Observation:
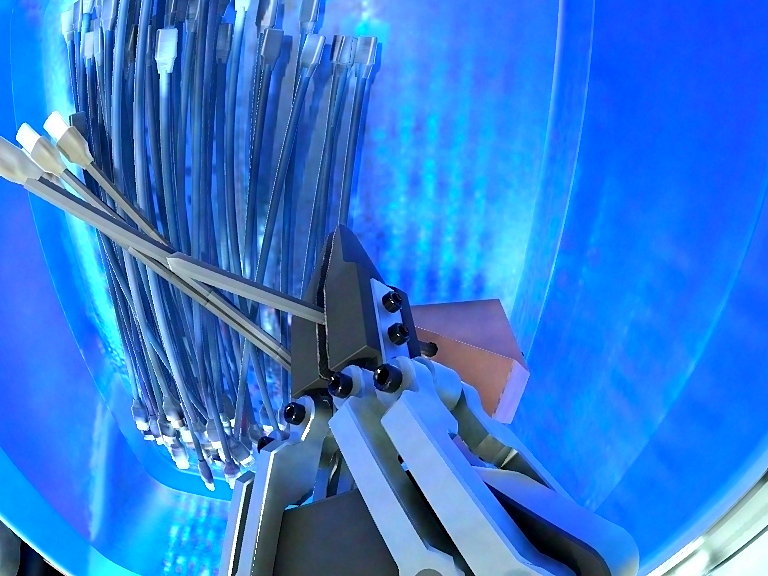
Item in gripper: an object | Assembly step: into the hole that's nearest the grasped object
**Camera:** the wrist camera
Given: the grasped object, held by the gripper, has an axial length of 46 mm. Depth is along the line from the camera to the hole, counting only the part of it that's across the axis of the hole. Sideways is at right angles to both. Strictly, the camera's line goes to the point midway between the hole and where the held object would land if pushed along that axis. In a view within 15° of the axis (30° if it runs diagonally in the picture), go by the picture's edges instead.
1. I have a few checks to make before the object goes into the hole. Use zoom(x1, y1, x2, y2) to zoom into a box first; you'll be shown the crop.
zoom(380, 300, 480, 400)
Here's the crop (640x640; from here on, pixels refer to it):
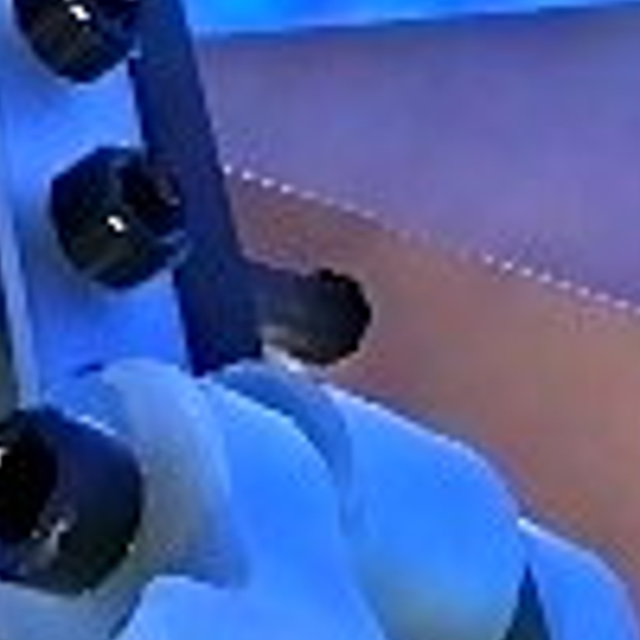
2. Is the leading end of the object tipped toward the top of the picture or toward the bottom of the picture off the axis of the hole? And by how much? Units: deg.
Can't tell exactly from this view: probably between 27.0 degrees up and 14.0 degrees down. A closer look or another angle would help.
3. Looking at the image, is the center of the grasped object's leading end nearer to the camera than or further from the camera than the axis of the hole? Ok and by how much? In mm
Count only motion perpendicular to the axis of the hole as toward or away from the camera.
1.9 mm further
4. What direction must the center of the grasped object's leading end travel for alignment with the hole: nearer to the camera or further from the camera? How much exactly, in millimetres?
1.9 mm nearer
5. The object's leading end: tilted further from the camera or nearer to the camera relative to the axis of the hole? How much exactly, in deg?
Can't tell exactly from this view: somewhere between 24.0 degrees nearer and 20.0 degrees further. I'd look again from closer, or from another side.
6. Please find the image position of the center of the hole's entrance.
(323, 318)
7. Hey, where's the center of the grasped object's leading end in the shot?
(287, 311)
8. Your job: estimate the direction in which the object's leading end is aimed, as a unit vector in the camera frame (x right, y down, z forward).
[0.66, 0.30, 0.69]
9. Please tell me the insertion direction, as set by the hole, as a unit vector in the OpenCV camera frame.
[0.48, 0.34, 0.81]
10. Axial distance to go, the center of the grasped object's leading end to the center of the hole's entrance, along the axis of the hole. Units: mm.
0.3 mm
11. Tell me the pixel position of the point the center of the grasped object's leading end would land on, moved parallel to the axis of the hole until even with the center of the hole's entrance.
(289, 312)
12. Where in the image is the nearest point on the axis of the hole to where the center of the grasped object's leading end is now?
(321, 316)
